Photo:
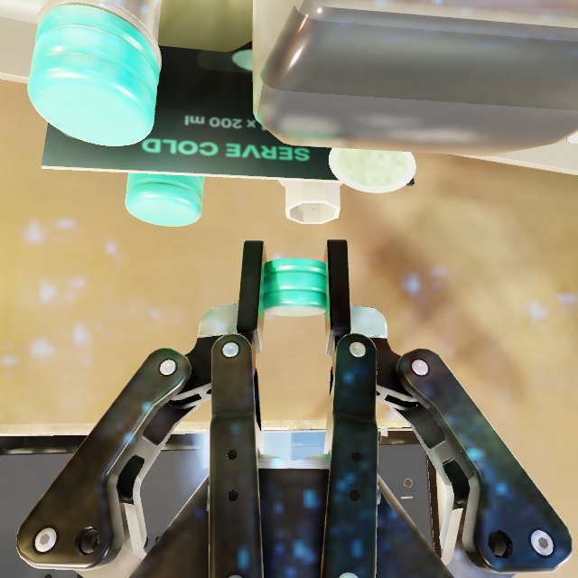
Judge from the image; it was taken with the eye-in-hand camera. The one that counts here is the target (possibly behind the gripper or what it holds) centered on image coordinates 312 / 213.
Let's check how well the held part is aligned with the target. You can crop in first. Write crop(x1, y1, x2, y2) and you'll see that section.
crop(210, 130, 400, 320)
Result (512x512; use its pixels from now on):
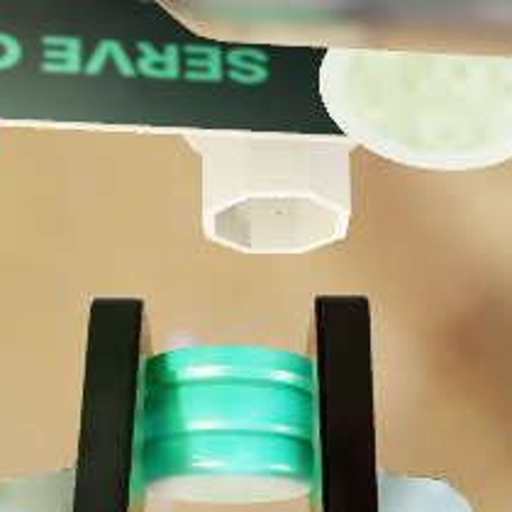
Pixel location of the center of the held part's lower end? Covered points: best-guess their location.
(228, 371)
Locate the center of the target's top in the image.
(275, 224)
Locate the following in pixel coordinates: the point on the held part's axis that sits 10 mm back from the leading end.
(227, 441)
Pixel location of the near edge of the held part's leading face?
(225, 343)
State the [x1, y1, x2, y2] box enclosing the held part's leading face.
[136, 343, 319, 395]
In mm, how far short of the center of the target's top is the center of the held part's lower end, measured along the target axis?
16.6 mm
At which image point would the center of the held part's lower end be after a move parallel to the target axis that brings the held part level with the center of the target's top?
(228, 260)
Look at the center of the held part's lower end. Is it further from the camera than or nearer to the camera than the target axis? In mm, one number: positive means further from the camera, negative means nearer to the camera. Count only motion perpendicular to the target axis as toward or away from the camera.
12.1
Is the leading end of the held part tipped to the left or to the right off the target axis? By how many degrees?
0°
